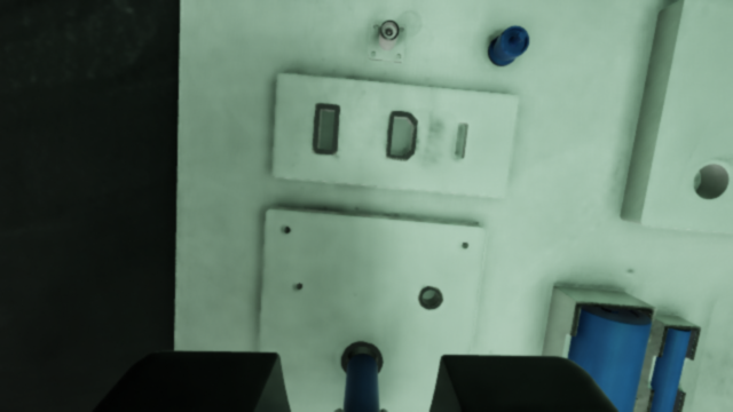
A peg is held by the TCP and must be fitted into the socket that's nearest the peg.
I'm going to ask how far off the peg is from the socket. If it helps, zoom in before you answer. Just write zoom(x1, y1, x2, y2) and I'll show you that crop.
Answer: zoom(310, 292, 430, 412)
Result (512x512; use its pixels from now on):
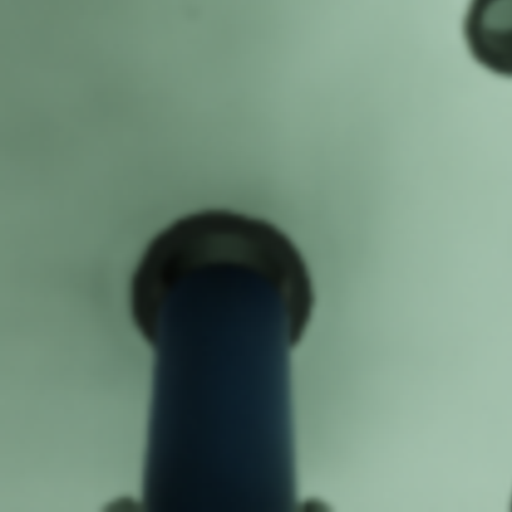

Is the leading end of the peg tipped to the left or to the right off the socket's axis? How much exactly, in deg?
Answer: 0°

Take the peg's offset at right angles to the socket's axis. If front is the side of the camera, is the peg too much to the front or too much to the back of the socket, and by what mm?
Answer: Too much to the back, 2.0 mm.

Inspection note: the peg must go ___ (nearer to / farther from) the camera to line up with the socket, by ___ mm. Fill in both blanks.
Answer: Nearer to, 2.0 mm

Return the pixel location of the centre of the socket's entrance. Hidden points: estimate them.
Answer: [222, 297]

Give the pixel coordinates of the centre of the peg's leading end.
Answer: [223, 320]

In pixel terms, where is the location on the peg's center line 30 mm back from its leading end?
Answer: [219, 496]

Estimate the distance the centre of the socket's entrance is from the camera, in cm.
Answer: 19.7 cm

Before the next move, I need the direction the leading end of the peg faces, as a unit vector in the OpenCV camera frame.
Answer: [0.00, -0.13, 0.99]

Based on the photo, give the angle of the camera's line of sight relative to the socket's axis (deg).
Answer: 32°

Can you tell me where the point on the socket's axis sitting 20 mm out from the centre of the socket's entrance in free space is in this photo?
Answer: [221, 403]

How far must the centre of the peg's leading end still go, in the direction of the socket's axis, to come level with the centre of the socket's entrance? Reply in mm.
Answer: 1.7 mm

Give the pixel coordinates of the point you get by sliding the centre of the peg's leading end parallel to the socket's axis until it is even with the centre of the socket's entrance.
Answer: [223, 312]
